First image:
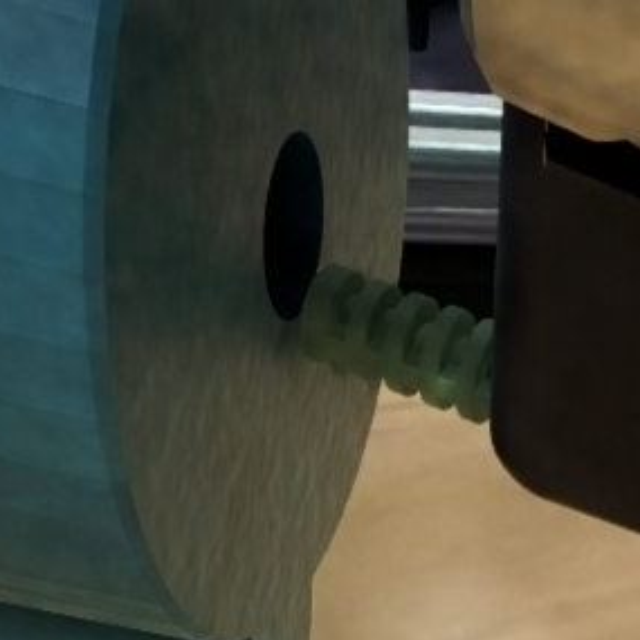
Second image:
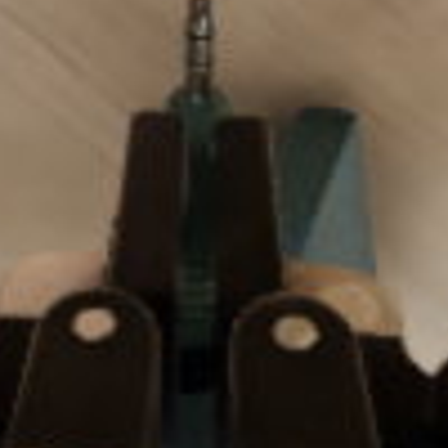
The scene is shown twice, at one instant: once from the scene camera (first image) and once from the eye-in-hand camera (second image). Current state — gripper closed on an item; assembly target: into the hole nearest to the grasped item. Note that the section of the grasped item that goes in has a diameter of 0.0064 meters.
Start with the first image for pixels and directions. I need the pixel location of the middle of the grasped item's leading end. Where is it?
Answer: [322, 311]

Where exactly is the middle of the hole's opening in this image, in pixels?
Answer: [295, 228]

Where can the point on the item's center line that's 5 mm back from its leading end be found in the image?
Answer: [405, 343]

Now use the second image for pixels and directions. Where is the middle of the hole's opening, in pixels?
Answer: [191, 365]

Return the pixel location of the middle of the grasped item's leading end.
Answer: [194, 333]

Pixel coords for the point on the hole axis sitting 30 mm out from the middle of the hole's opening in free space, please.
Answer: [156, 175]

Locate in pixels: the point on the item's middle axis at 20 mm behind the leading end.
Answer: [196, 206]

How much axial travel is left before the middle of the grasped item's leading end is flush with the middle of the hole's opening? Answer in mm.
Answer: 1 mm

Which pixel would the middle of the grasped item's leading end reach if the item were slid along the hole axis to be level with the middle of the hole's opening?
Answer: [195, 339]

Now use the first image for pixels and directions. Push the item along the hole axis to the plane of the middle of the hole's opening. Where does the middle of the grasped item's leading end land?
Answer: [301, 306]

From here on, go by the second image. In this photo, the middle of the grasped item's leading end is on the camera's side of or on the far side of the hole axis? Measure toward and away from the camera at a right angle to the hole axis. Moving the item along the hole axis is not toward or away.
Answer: far side

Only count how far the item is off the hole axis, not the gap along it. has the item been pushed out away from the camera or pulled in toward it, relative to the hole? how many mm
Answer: pushed out away from the camera, 5 mm

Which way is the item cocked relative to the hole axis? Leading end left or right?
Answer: left

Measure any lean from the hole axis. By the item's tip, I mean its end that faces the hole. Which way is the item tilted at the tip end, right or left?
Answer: Left

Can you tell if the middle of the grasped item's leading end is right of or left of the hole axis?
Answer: right

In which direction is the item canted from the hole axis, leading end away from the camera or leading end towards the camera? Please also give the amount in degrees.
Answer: 0 deg
